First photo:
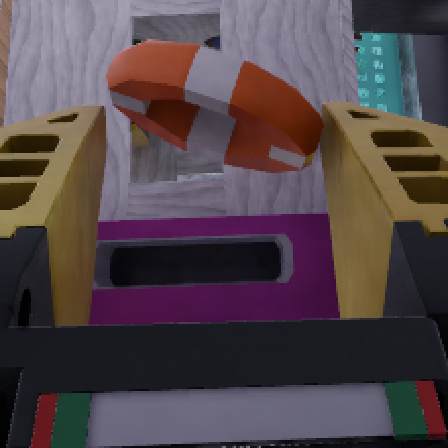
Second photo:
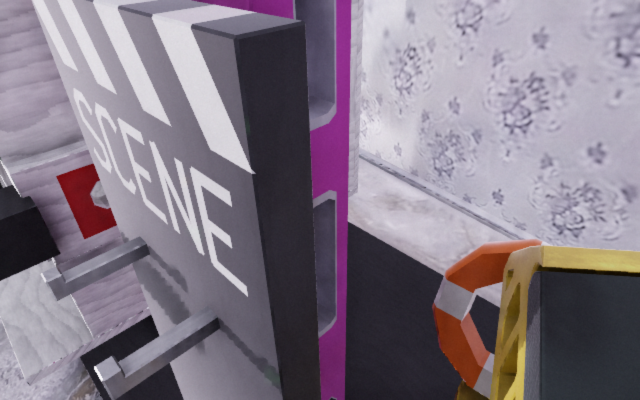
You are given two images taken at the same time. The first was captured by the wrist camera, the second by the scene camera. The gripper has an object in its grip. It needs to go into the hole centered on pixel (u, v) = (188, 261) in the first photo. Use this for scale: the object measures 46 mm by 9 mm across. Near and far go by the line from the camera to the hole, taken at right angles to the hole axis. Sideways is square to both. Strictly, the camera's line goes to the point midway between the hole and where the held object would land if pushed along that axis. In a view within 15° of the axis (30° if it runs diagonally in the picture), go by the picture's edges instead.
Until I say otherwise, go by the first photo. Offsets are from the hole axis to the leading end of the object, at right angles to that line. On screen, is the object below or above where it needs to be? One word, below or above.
above

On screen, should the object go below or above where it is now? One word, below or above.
below

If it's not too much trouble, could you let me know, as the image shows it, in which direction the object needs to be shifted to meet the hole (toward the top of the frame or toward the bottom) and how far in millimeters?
Toward the bottom of the frame, 25.6 mm

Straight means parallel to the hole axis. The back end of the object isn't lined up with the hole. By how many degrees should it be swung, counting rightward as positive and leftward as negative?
-3°

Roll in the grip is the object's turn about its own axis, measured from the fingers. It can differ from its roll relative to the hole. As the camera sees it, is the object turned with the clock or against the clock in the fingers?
with

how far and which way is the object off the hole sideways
6.5 mm right

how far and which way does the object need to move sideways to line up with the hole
6.5 mm left

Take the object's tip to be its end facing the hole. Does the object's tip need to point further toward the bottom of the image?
No

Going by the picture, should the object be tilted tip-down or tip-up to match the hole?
tip-up

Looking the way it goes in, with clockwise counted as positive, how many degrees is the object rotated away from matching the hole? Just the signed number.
+20
